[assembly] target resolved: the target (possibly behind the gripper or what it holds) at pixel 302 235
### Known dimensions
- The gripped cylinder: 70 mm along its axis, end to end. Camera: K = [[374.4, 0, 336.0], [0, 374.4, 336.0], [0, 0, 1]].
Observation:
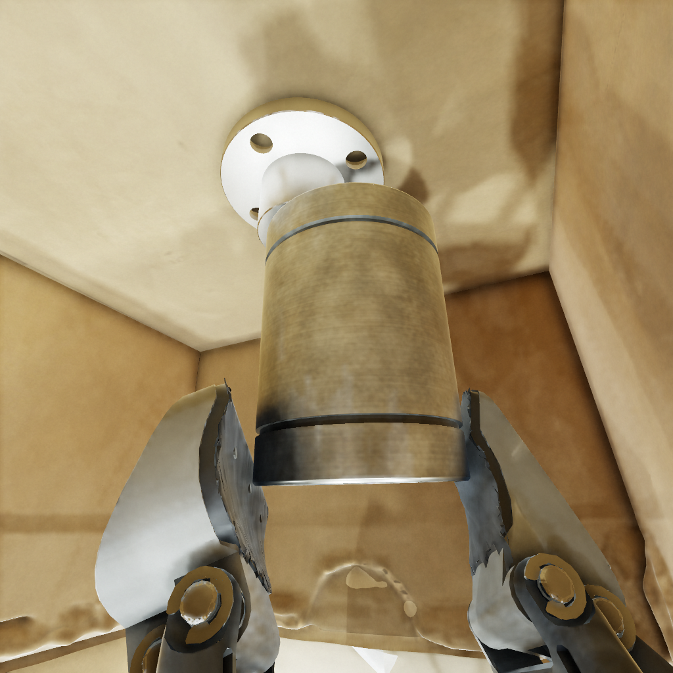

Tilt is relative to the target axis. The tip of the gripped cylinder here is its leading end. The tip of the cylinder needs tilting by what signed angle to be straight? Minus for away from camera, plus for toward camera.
-4°
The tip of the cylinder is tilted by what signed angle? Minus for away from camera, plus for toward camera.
+4°
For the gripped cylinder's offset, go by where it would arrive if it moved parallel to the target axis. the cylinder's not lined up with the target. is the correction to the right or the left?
to the left
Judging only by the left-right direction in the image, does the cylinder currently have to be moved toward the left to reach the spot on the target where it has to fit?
Yes
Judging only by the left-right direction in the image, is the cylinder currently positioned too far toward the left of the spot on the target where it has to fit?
No
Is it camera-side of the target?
Yes.
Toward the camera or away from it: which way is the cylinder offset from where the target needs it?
Toward
